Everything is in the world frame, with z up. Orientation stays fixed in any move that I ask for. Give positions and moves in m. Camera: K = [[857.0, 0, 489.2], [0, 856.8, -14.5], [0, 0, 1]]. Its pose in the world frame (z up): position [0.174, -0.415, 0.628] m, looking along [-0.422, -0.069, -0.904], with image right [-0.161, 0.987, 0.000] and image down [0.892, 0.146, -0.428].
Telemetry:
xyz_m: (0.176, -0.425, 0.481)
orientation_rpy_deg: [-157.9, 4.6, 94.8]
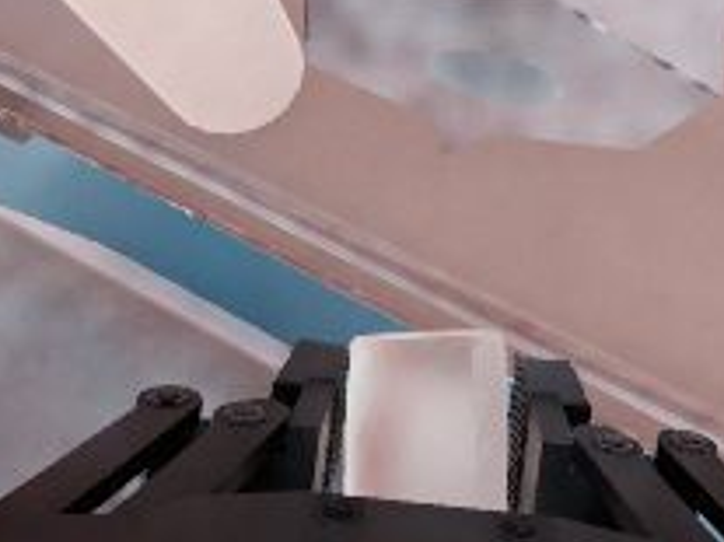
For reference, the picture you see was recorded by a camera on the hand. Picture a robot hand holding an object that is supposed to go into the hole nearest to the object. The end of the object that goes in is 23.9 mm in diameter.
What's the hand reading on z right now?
0.481 m

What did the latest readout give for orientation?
[-157.9, 4.6, 94.8]
